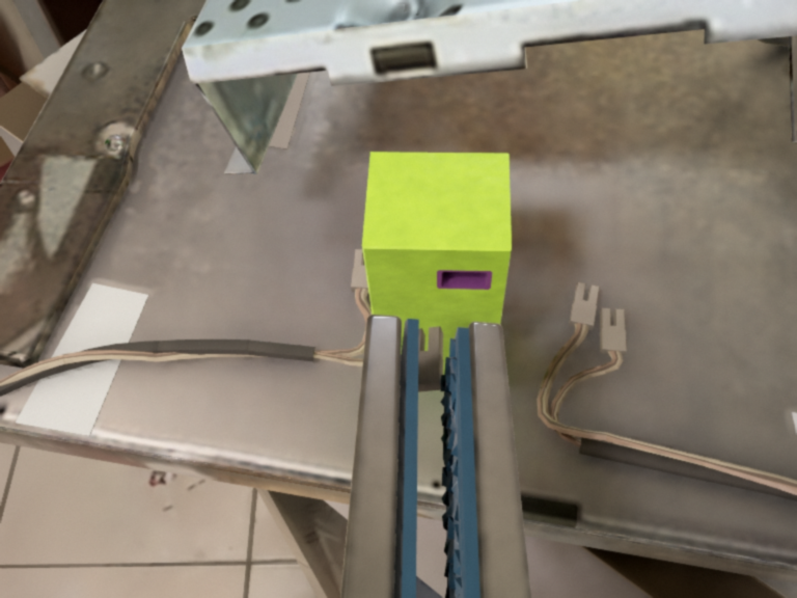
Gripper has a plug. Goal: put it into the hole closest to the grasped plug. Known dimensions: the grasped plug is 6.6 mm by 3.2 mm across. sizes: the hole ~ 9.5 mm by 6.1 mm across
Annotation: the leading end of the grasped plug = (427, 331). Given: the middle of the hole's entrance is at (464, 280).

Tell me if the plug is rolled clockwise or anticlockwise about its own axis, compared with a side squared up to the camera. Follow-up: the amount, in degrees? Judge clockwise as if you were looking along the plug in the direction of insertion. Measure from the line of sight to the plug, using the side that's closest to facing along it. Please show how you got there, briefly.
Across its leading end, its midline runs from (412, 332) to (441, 329)
Square to the camera, that would run from (411, 330) to (442, 332)
So it's rolled about 16° anticlockwise
Answer: 16 degrees anticlockwise
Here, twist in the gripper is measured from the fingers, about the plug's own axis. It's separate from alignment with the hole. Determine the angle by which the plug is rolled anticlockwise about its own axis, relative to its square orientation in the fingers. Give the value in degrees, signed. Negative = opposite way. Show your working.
Across its leading end, its midline runs from (412, 332) to (441, 329)
Square in the fingers, that would run from (411, 329) to (442, 332)
So it's rolled about 21° anticlockwise
Answer: 21
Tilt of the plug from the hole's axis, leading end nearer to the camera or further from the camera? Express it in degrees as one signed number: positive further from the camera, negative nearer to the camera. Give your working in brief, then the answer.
If it were straight, the plug would be seen about 62° from end-on
It's seen about 57° from end-on
Its back end leans 62 - 57 = 5° nearer to the camera, so its leading end points further from the camera
Answer: 5
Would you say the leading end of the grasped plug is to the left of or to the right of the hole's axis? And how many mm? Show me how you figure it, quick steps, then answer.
Leading end at (427, 331), hole at (464, 280)
Gap along the axis ≈ 12.5 mm
Pushed straight in, it lands at (428, 279)
Its miss has a component of 35.2 px to the left
Scale that way ≈ 4.73 px/mm
Offset = 35.2 / 4.73 = 7.4 mm
Answer: 7.4 mm left
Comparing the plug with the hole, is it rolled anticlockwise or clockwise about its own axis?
anticlockwise
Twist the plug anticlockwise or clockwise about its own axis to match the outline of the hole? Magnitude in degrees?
14 degrees clockwise
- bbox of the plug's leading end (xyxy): [410, 325, 443, 337]
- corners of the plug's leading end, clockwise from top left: (410, 328), (439, 325), (443, 333), (414, 337)
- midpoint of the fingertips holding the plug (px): (429, 352)
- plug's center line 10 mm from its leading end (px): (425, 374)
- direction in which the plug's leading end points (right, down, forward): [0.06, -0.82, 0.58]
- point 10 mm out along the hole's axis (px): (463, 321)
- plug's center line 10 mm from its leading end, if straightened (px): (425, 376)
